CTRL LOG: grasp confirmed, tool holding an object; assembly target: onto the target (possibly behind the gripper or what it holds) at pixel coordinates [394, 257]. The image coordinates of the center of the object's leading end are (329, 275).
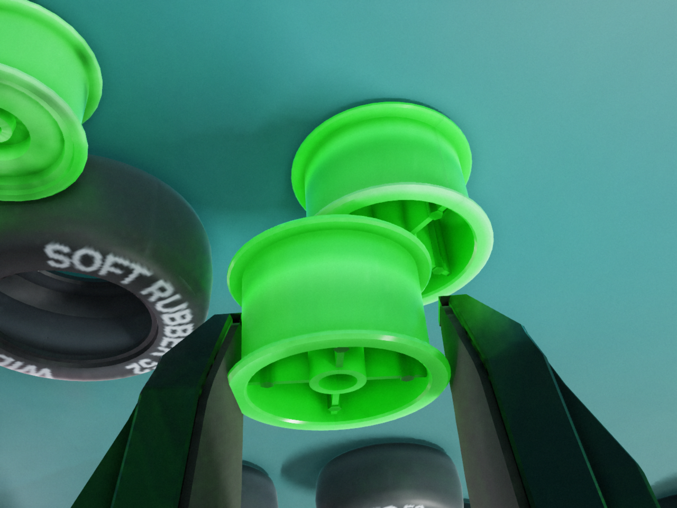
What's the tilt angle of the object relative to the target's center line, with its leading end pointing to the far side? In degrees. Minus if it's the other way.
-4

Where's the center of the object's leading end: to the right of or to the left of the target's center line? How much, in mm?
Left, 11 mm
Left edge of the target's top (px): (294, 268)
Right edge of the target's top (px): (495, 245)
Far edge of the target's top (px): (397, 312)
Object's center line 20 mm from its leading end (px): (338, 386)
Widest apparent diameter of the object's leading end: 204 px
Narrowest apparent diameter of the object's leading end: 112 px
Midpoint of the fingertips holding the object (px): (333, 310)
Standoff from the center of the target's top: 3 mm
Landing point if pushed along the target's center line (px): (328, 261)
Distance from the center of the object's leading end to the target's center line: 11 mm
